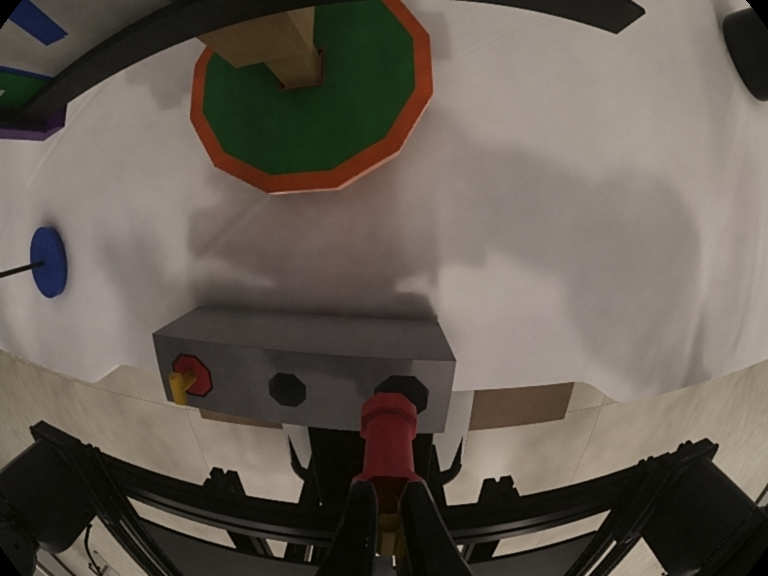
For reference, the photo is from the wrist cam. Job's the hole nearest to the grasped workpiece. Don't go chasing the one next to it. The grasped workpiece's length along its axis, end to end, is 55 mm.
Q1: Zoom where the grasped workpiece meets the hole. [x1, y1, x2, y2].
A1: [260, 266, 570, 576]
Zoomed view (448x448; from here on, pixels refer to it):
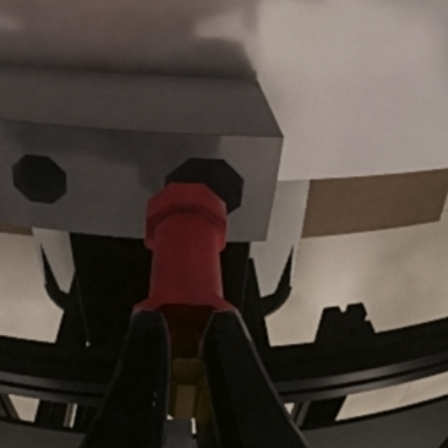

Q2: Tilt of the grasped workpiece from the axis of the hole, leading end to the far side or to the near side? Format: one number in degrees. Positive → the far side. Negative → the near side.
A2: 0

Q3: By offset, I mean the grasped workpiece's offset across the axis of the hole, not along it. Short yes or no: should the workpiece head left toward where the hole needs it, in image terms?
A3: No

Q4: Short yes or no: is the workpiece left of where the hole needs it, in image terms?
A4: Yes

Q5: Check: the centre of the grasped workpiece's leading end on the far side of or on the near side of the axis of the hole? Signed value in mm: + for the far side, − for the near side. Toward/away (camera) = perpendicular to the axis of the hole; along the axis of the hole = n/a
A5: -1.9

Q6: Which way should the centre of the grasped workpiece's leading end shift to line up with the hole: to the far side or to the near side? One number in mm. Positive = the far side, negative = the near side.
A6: 1.9

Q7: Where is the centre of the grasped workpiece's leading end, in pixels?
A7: (185, 212)

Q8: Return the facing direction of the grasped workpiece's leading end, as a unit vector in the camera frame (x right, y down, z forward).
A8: [0.01, -0.24, 0.97]

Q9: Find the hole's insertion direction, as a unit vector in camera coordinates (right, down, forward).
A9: [0.00, -0.24, 0.97]

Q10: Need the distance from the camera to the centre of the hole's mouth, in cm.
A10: 12.9 cm

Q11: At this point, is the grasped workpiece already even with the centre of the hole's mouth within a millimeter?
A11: No

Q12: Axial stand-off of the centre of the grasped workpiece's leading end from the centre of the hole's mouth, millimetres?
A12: 11.9 mm

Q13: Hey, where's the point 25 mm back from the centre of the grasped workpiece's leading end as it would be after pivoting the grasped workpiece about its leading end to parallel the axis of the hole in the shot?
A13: (186, 281)

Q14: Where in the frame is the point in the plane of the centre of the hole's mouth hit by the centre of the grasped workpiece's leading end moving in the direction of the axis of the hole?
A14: (185, 187)
